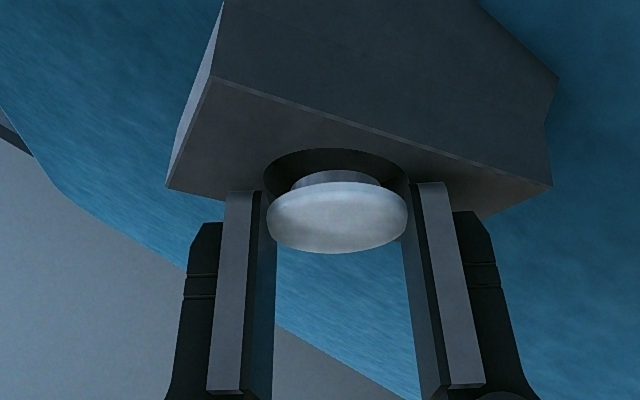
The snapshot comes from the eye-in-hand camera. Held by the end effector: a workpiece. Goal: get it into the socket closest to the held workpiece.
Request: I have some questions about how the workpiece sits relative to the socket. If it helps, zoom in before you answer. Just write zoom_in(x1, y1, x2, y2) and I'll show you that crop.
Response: zoom_in(220, 100, 460, 340)
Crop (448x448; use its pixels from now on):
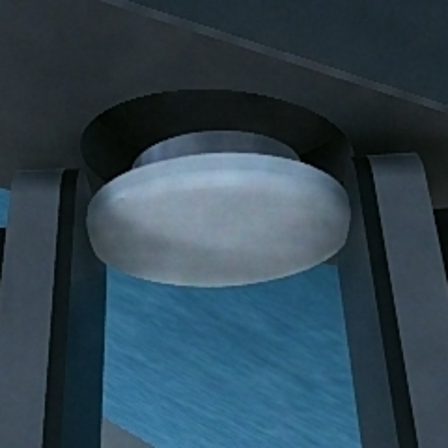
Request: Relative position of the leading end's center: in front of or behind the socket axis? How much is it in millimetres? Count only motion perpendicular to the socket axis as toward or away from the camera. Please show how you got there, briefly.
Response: Leading end at [216, 173], socket at [215, 159]
Gap along the axis ≈ 1.7 mm
Pushed straight in, it lands at [216, 159]
Its miss has a component of 0.2 px away from the viewer
Scale that way ≈ 3.91 px/mm
Offset = 0.2 / 3.91 = 0.1 mm
Final answer: 0.1 mm behind
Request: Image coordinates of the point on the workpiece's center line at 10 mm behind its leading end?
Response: [219, 255]
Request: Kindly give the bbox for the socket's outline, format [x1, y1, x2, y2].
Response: [80, 89, 352, 212]
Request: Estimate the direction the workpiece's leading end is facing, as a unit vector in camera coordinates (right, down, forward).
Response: [-0.03, -0.90, 0.44]
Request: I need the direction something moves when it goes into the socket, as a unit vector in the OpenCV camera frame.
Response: [0.06, -0.91, 0.42]
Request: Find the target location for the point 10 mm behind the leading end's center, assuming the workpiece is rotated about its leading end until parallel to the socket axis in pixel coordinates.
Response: [211, 256]
